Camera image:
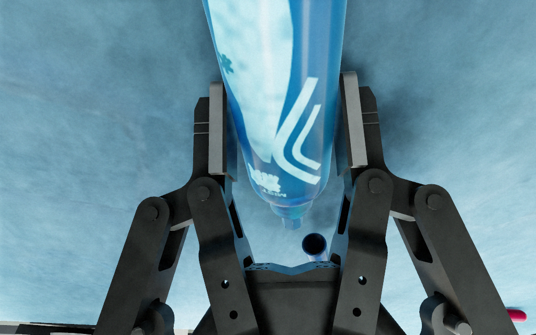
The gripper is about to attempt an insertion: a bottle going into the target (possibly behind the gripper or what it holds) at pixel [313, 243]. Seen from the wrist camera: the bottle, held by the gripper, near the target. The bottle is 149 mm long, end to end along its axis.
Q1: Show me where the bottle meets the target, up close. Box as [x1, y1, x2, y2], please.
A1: [260, 170, 370, 280]
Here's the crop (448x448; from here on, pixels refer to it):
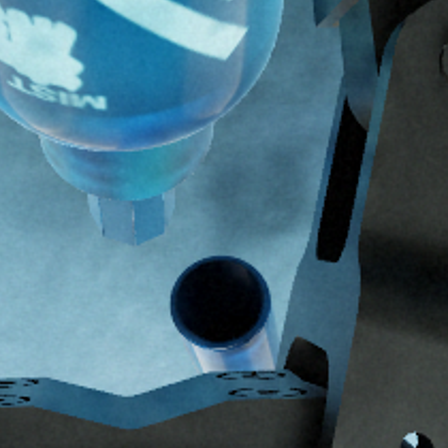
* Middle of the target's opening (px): (219, 299)
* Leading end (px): (132, 207)
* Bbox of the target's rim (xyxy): [176, 260, 261, 340]
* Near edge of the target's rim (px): (234, 338)
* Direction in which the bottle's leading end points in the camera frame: [0.11, 0.63, 0.77]
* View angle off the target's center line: 26.1°
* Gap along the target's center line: 30.9 mm
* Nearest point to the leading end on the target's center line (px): (189, 214)
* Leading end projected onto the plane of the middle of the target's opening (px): (167, 291)
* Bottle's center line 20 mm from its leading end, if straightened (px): (104, 140)

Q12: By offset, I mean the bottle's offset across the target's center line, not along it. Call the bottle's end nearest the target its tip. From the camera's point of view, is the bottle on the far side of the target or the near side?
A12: The far side

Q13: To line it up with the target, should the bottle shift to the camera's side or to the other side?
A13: the camera's side

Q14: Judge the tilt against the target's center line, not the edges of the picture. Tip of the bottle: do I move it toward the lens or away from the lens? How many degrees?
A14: Toward the lens, 3.4°

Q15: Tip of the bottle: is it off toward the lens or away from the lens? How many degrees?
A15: Away from the lens, 3.4°

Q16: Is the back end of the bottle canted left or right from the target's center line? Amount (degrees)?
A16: Right, 8.8°
